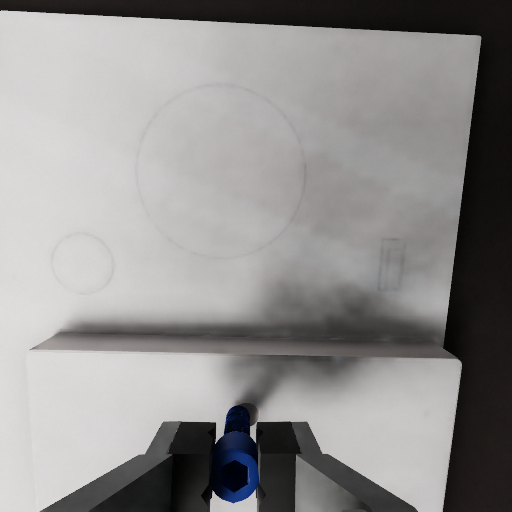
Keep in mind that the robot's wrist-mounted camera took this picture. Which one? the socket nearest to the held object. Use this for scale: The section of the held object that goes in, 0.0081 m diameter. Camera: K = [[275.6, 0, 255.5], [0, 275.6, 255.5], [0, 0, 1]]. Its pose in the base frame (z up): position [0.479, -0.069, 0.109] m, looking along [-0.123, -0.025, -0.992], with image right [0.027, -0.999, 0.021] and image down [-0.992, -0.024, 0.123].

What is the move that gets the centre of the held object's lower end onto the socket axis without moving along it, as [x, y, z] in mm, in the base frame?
[-0.2, -2.9, 0.0]
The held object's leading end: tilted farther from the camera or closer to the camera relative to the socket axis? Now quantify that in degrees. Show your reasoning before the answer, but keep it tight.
Leading end at (238, 416)
20 mm back along its center line: (235, 454)
If it were straight, that would be at (234, 467)
The difference has a component of 12.4 px closer to the camera
At about 3.27 px/mm, that's 12.4 / 3.27 = 3.8 mm
Its back end leans asin(3.8 / 20) = 11° that way, so its leading end points farther from the camera
Final answer: 11 degrees farther
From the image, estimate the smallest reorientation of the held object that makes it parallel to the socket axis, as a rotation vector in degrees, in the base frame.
[0, -11, 0]
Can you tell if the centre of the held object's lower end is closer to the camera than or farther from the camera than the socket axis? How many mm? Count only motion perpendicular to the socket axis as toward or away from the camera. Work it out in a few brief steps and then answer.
Leading end at (238, 416), socket at (246, 415)
Gap along the axis ≈ 1.0 mm
Pushed straight in, it lands at (238, 414)
Its miss has a component of 0.3 px closer to the camera
Scale that way ≈ 2.62 px/mm
Offset = 0.3 / 2.62 = 0.1 mm
Final answer: 0.1 mm closer
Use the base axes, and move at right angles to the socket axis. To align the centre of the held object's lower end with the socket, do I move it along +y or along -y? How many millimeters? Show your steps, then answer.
Move right ≈ 2.9 mm, along [-0.02, -1.00, 0.00]
Move farther from the camera ≈ 0.1 mm, along [-1.00, 0.02, 0.00]
y: 2.9 × -1.0 + 0.1 × 0.02 = -2.9 mm
Final answer: 2.9 mm -y
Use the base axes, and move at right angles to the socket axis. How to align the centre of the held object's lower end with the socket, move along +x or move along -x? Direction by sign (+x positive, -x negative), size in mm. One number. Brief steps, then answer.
Move right ≈ 2.9 mm, along [-0.02, -1.00, 0.00]
Move farther from the camera ≈ 0.1 mm, along [-1.00, 0.02, 0.00]
x: 2.9 × -0.02 + 0.1 × -1.0 = -0.2 mm
Final answer: -0.2
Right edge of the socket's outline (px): (259, 415)
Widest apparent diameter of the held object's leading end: 24 px
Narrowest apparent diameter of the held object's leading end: 23 px
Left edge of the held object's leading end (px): (226, 416)
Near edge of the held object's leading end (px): (238, 404)
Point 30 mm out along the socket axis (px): (244, 501)
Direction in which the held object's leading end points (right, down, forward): [-0.03, 0.07, 1.00]
